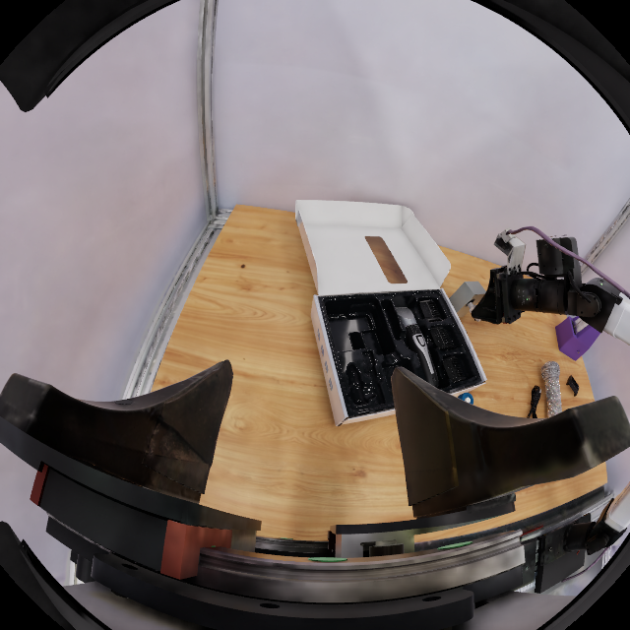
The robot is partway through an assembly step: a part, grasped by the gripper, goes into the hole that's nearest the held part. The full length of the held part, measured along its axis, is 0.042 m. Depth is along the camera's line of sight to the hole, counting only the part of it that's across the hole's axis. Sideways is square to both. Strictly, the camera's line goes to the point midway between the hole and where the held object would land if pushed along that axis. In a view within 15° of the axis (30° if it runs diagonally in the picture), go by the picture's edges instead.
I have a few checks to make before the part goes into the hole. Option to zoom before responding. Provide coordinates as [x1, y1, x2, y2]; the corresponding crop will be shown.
[410, 280, 510, 380]
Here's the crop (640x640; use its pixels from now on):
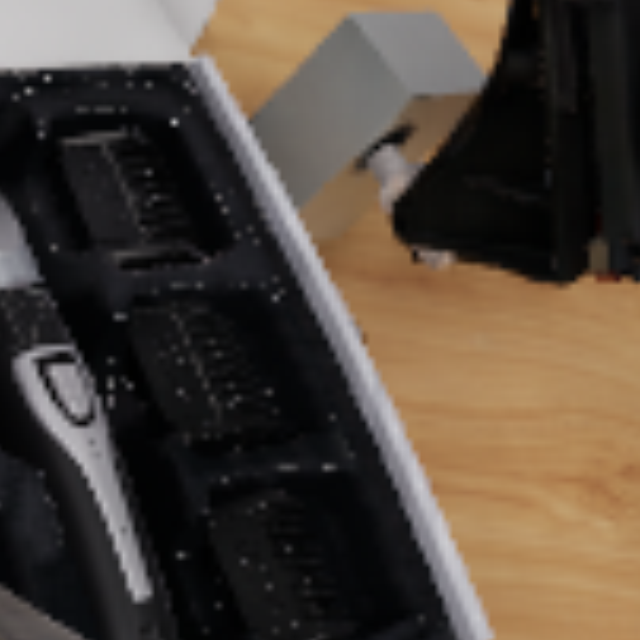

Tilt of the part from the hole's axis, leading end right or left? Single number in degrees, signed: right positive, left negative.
-3
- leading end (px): (379, 154)
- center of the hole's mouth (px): (384, 148)
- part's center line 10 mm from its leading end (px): (397, 177)
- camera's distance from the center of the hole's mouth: 60.8 cm
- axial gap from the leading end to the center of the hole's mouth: 0.7 mm
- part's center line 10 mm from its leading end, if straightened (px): (396, 178)
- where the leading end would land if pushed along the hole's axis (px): (378, 153)
